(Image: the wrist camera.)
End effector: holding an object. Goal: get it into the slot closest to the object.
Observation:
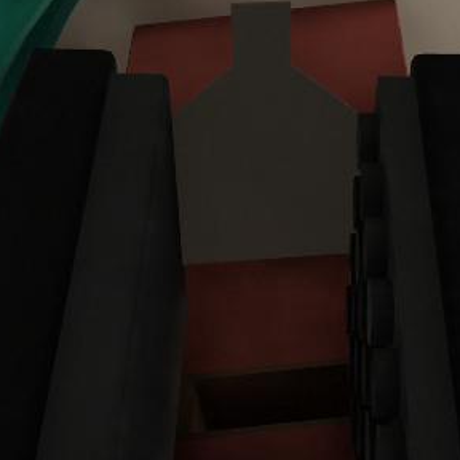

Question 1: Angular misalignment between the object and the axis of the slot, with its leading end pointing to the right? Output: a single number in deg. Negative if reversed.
-8

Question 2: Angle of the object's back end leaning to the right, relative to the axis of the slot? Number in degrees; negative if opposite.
8

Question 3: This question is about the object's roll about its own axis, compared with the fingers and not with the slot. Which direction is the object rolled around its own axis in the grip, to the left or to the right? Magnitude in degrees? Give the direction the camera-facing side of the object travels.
right, 6°

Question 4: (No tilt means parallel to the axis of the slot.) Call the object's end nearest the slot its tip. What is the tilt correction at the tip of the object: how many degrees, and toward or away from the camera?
2° toward the camera

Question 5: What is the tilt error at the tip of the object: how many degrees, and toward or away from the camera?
2° away from the camera

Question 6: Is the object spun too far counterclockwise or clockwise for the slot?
Counterclockwise
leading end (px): (265, 277)
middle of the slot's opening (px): (285, 396)
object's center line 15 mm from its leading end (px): (264, 83)

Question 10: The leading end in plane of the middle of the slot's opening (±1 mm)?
no
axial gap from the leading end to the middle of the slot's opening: 11.6 mm
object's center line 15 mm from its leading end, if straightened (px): (226, 82)
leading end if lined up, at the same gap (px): (261, 278)
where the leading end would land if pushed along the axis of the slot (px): (288, 394)
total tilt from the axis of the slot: 8°
